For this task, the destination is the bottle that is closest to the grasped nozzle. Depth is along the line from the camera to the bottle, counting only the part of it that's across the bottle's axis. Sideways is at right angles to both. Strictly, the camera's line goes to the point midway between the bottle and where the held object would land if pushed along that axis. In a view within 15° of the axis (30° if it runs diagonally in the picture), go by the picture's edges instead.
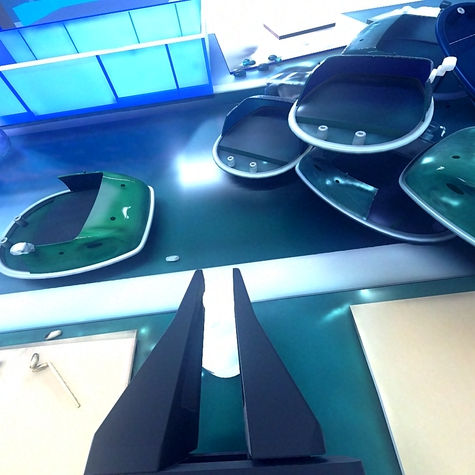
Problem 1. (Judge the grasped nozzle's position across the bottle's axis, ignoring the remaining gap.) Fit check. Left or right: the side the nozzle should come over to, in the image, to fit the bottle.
Left

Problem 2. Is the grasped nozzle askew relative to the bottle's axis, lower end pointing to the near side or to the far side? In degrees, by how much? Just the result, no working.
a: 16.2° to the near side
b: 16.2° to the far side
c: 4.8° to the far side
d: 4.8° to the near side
b

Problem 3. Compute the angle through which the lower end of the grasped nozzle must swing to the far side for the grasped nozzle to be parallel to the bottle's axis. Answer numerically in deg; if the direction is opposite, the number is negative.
-16.2

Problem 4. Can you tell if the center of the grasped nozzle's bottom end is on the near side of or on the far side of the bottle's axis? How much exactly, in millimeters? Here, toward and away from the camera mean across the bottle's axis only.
2.5 mm to the far side
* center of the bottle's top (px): [212, 320]
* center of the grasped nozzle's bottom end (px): [220, 302]
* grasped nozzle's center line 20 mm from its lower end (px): [217, 297]
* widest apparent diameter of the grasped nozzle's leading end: 31 px
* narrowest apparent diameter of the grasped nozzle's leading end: 30 px
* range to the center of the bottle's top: 15.4 cm
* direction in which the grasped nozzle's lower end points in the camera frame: [0.01, 0.37, 0.93]
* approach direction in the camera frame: [0.10, 0.60, 0.80]
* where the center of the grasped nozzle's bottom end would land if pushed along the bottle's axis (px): [223, 309]
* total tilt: 16.4°
